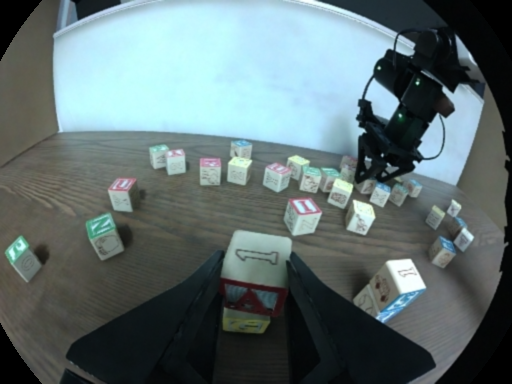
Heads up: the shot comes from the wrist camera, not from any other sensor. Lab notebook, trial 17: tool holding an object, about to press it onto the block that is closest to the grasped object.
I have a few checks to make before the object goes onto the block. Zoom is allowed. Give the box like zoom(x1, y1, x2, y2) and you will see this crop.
zoom(200, 250, 320, 370)
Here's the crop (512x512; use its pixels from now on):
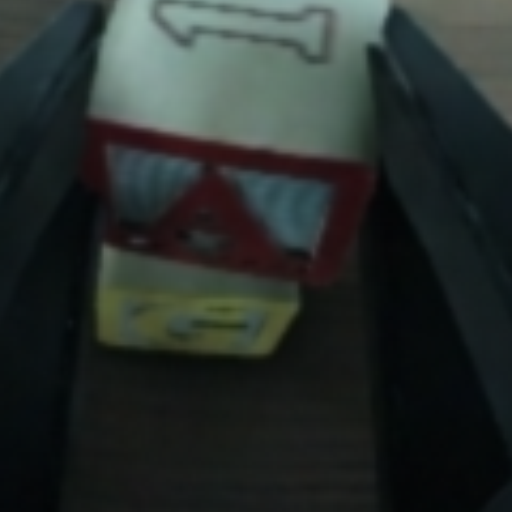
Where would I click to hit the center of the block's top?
(203, 209)
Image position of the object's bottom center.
(233, 168)
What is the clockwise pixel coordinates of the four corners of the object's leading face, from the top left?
(151, 62), (352, 95), (331, 288), (93, 245)
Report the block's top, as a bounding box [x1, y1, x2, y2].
[99, 119, 299, 303]
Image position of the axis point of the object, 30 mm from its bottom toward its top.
(248, 24)
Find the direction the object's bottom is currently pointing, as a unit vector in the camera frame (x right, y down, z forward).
[-0.06, 0.85, 0.52]
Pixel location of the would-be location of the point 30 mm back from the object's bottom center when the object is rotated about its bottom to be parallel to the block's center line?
(270, 31)
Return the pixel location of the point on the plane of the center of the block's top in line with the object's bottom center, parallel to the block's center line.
(213, 240)
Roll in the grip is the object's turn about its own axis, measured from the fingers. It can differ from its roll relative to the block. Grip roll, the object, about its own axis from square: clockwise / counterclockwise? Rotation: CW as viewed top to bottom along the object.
Clockwise
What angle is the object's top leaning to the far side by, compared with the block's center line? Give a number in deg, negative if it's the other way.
0
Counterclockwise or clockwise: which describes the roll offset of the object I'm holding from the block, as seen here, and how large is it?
Clockwise, 9°.
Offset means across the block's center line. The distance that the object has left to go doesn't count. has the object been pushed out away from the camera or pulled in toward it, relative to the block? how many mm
pulled in toward the camera, 4.9 mm
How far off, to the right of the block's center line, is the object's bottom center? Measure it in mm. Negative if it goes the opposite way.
2.5
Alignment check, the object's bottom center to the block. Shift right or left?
Left
